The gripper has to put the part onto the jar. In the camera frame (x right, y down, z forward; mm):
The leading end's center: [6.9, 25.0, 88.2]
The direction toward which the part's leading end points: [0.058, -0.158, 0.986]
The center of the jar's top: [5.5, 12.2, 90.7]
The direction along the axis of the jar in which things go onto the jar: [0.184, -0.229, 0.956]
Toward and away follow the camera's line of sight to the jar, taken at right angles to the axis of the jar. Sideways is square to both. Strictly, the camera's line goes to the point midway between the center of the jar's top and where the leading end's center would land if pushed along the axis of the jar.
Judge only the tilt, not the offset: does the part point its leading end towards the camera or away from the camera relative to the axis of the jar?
Away
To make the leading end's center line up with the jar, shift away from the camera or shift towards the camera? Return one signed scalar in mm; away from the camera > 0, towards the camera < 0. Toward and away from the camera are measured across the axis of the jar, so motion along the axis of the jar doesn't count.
-11
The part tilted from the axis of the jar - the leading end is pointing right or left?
Left
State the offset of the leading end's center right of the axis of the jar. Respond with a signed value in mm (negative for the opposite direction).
5
